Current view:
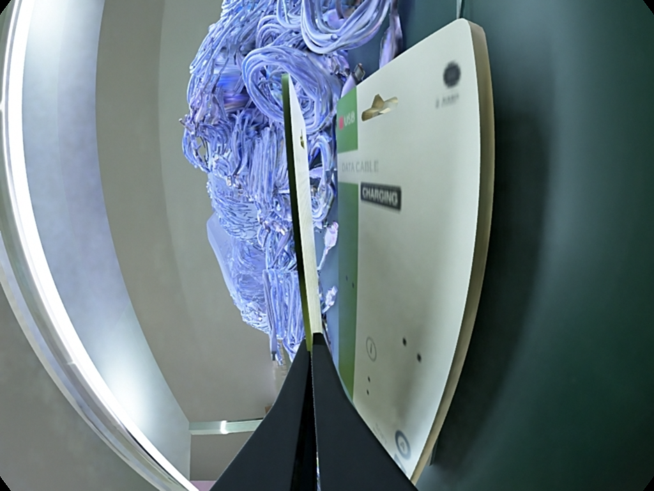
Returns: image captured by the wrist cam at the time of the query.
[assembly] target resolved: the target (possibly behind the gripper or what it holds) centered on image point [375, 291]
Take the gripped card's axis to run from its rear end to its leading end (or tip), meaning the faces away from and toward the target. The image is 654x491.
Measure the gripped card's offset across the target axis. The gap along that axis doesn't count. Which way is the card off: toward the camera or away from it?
Away from the camera, 29 mm.

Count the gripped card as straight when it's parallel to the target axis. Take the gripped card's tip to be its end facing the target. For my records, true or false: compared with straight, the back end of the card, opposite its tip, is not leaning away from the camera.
False

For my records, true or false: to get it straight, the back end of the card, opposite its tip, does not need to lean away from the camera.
True

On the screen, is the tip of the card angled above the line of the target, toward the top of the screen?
No

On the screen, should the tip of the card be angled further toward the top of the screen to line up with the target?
Yes

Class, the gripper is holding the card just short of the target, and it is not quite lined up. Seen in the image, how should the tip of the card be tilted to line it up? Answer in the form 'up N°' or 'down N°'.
up 3°
